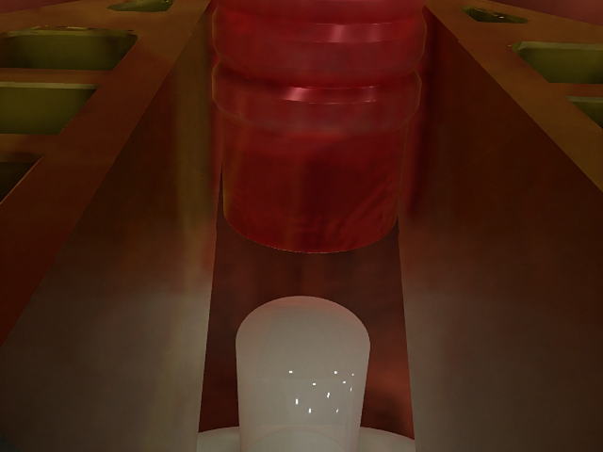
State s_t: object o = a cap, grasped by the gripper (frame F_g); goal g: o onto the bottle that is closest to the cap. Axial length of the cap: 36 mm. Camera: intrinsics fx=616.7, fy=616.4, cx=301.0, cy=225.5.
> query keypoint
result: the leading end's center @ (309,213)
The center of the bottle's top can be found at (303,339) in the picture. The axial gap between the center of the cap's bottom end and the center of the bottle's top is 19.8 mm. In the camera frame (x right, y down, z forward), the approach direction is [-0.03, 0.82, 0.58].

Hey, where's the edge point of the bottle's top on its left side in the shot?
(235,336)

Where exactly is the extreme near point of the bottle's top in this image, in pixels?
(300,393)

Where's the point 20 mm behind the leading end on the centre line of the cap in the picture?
(318,44)

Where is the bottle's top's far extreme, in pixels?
(305,294)

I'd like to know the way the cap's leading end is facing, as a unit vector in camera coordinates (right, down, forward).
[-0.04, 0.88, 0.47]

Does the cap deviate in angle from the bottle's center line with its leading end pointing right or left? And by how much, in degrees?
Left, 0.1°

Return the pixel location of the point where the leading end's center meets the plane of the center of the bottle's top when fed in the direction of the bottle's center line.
(304,330)

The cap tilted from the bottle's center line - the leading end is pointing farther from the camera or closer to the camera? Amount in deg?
Closer, 7.2°

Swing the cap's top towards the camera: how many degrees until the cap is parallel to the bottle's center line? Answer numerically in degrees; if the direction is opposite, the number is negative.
7.2

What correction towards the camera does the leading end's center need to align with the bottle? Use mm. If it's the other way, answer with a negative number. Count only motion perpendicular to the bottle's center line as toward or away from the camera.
2

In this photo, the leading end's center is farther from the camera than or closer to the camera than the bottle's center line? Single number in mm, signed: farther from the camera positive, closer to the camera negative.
2

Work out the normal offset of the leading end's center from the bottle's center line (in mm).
2 mm
